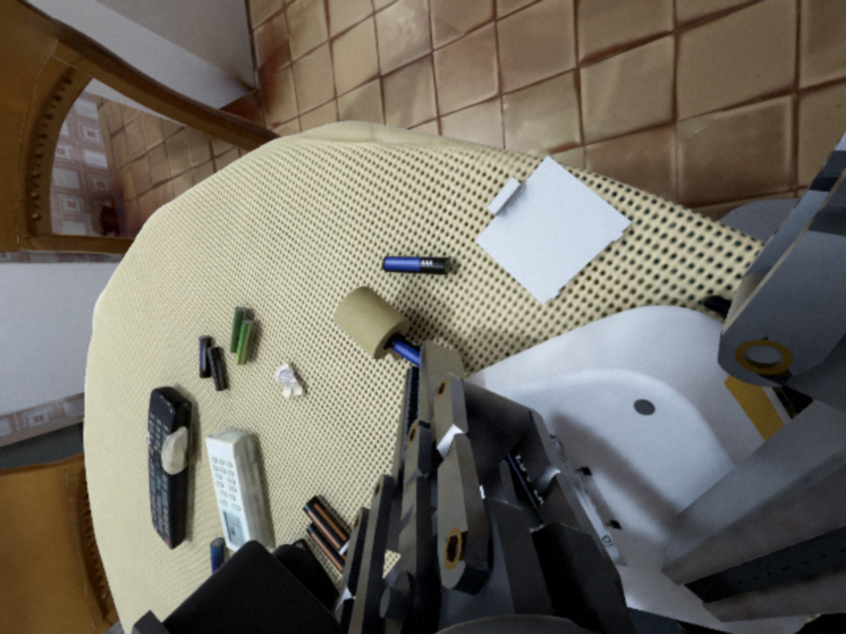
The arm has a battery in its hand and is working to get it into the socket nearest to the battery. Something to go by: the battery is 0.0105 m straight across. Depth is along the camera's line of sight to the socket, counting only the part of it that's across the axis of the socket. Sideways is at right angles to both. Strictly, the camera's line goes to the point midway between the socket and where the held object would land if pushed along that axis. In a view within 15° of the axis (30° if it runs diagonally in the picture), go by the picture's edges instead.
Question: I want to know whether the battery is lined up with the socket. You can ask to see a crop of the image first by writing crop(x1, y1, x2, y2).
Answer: crop(330, 270, 470, 410)
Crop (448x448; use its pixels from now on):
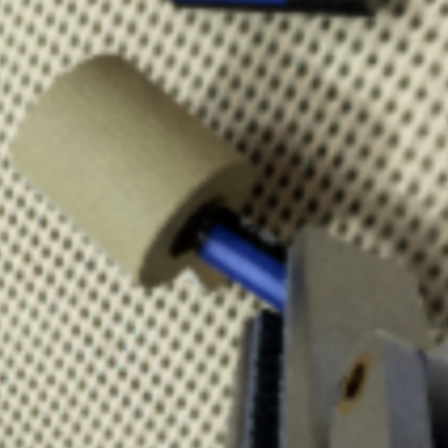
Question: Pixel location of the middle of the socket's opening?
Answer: x=198, y=226
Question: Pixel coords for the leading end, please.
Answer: x=207, y=228
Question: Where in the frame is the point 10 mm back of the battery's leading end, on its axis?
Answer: x=254, y=259
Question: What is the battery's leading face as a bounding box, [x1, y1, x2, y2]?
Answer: [190, 203, 225, 254]
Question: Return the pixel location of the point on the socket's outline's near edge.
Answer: x=188, y=217
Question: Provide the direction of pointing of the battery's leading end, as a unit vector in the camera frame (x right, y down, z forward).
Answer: [-0.83, -0.52, 0.20]
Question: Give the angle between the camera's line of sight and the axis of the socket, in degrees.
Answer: 72°
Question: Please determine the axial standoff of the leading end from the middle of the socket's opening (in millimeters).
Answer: 1.6 mm
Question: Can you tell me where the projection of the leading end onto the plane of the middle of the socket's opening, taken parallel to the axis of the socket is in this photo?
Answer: x=201, y=223
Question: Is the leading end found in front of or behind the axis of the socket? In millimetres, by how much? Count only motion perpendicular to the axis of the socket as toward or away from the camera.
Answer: Can't tell exactly from this view: probably between 7.0 mm in front and 3.0 mm behind. I'd look again from closer, or from another side.
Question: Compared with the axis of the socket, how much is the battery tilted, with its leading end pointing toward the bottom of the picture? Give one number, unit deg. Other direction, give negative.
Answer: +8
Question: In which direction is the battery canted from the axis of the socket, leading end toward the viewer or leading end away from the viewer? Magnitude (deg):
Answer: Toward, 4°
